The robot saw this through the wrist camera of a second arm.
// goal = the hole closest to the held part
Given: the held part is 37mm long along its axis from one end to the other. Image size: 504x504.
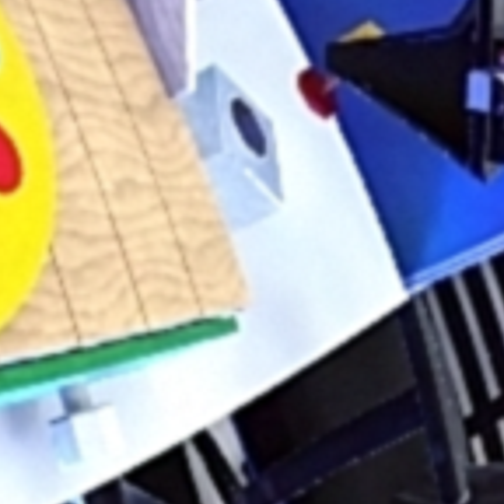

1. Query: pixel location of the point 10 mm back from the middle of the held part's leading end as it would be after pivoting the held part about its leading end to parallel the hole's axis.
[334, 84]
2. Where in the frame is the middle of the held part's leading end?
[314, 95]
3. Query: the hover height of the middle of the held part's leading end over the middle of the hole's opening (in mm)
33 mm
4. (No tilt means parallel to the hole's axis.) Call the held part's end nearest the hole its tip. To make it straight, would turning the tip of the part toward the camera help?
Yes
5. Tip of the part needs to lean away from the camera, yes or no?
No
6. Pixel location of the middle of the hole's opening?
[249, 127]
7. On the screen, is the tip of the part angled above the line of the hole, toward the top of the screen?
No
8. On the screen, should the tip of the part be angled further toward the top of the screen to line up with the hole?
Yes
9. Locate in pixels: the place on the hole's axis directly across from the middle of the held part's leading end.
[314, 90]
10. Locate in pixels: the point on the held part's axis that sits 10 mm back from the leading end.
[332, 82]
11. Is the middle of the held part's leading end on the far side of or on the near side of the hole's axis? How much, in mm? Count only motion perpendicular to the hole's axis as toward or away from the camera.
Unclear from this view: somewhere between 11 mm to the near side and 7 mm to the far side. A closer look or another angle would help.
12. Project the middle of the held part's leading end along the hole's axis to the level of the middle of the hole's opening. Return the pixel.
[248, 132]
